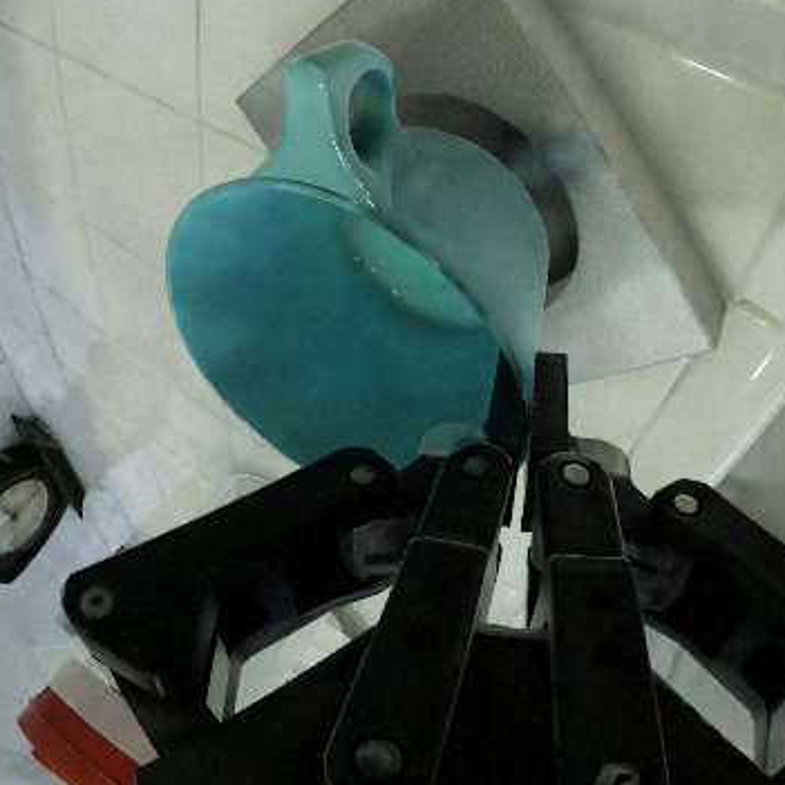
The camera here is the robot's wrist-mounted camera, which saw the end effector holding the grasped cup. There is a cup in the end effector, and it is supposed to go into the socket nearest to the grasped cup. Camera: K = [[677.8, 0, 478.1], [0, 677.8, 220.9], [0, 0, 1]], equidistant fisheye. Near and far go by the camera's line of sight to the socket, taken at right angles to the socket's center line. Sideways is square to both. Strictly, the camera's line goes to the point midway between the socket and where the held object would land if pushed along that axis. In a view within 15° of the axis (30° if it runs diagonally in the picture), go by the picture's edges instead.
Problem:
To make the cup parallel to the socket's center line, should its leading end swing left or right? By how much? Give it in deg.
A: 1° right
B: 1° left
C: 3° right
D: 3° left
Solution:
C
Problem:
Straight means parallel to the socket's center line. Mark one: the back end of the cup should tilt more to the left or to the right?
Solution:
left
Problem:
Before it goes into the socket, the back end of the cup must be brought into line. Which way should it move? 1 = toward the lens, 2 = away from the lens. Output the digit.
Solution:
2
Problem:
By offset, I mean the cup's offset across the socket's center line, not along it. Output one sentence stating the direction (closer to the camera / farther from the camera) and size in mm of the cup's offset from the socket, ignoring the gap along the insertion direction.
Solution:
The cup is 3.5 mm farther from the camera.
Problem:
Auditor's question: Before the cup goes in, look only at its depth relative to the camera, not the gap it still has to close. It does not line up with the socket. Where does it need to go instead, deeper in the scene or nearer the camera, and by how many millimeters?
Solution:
Nearer the camera, 3.5 mm
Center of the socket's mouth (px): (453, 217)
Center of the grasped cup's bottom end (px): (439, 230)
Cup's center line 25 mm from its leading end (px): (402, 278)
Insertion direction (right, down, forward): [0.43, -0.49, 0.76]
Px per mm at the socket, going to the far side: 2.5
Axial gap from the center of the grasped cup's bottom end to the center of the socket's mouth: 4.5 mm
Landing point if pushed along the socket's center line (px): (446, 222)
